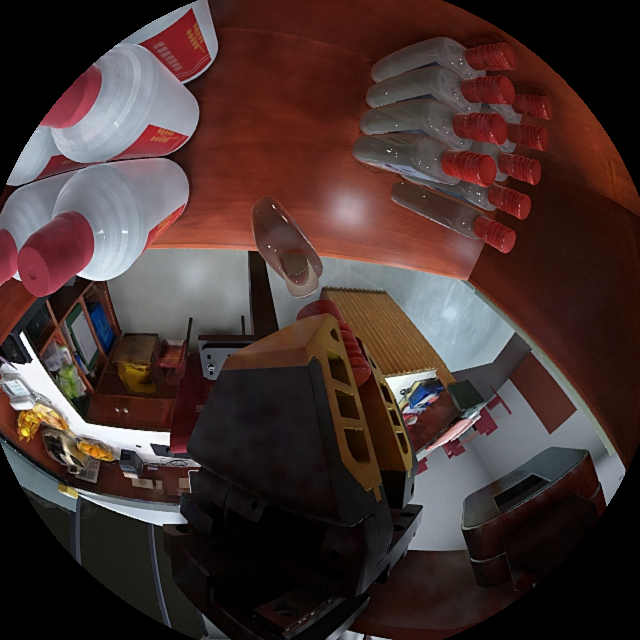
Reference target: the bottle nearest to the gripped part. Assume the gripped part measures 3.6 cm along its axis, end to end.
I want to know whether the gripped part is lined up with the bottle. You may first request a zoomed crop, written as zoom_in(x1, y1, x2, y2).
zoom_in(250, 250, 360, 360)
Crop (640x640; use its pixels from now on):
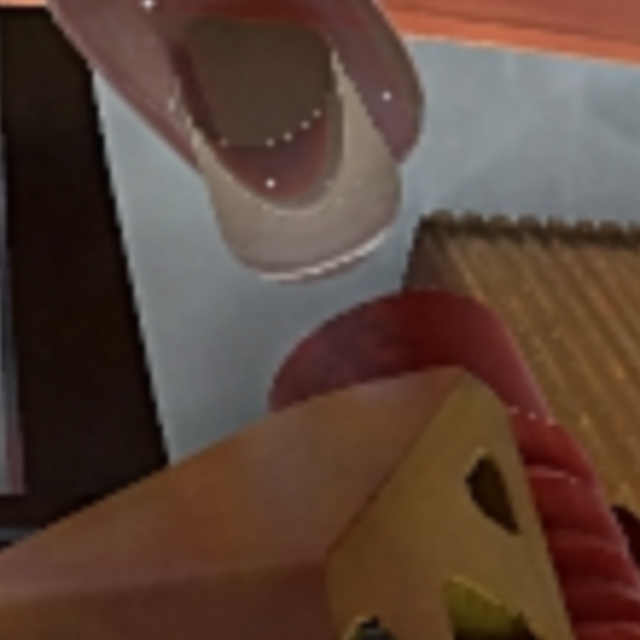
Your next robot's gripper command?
Swing the gripped part's rear end 8 deg nearer to the camera, pivoting on its leading end. Then slide it straight on.
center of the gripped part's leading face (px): (391, 383)
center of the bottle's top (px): (310, 204)
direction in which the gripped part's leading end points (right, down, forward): [-0.29, -0.71, 0.64]
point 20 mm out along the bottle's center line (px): (359, 320)
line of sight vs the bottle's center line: 33 deg
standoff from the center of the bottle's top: 29.6 mm
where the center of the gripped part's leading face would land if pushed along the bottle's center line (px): (312, 200)
